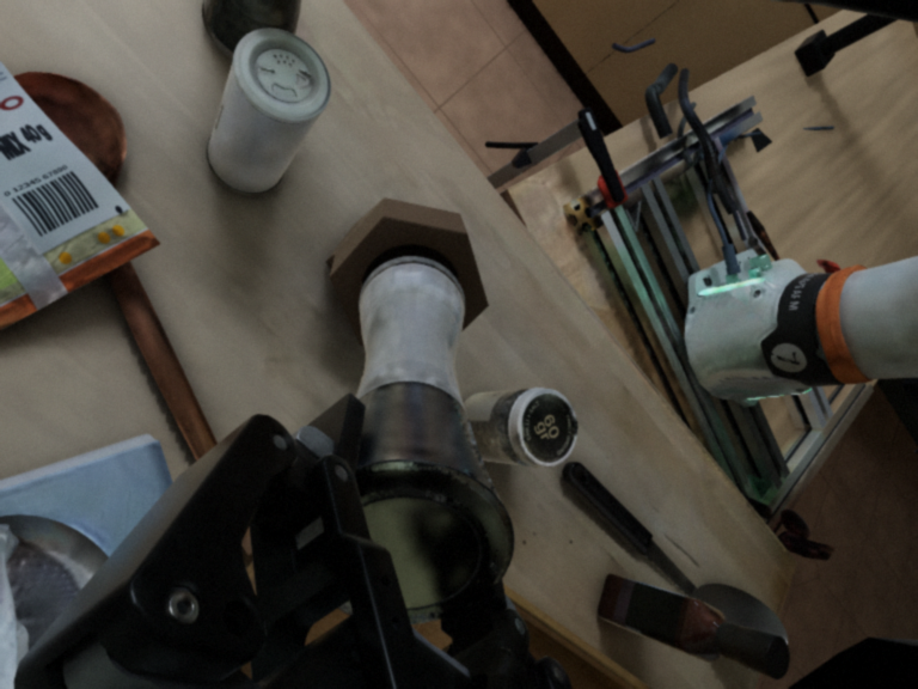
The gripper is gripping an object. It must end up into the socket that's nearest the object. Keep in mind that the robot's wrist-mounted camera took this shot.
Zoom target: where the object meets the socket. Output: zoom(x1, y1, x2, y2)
zoom(140, 180, 620, 660)
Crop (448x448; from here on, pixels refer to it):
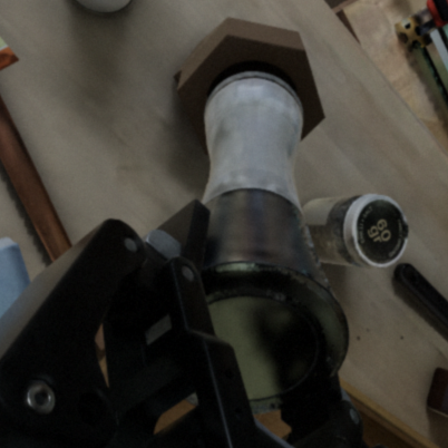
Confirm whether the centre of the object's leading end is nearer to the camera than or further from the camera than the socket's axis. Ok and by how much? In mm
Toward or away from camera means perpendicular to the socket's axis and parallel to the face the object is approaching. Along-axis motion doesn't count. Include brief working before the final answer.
Leading end at [254, 119], socket at [253, 105]
Gap along the axis ≈ 27.8 mm
Pushed straight in, it lands at [252, 101]
Its miss has a component of 3.6 px nearer to the camera
Scale that way ≈ 1.33 px/mm
Offset = 3.6 / 1.33 = 2.7 mm
Final answer: 2.7 mm nearer
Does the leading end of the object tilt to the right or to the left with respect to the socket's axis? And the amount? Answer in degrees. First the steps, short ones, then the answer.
Leading end at [254, 119]
50 mm back along its center line: [253, 153]
If it were straight, that would be at [257, 157]
The difference has a component of 3.8 px to the left
At about 1.8 px/mm, that's 3.8 / 1.8 = 2.1 mm
Its tail end leans asin(2.1 / 50) = 2° that way, so its leading end points to the right
Final answer: 2° right
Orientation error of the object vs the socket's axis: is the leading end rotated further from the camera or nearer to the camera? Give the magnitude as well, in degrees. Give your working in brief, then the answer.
Leading end at [254, 119]
50 mm back along its center line: [253, 153]
If it were straight, that would be at [257, 157]
The difference has a component of 4.8 px nearer to the camera
At about 1.56 px/mm, that's 4.8 / 1.56 = 3.1 mm
Its tail end leans asin(3.1 / 50) = 4° that way, so its leading end points further from the camera
Final answer: 4° further
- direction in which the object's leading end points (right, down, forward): [-0.06, -0.44, 0.90]
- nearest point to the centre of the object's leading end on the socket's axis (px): [254, 122]
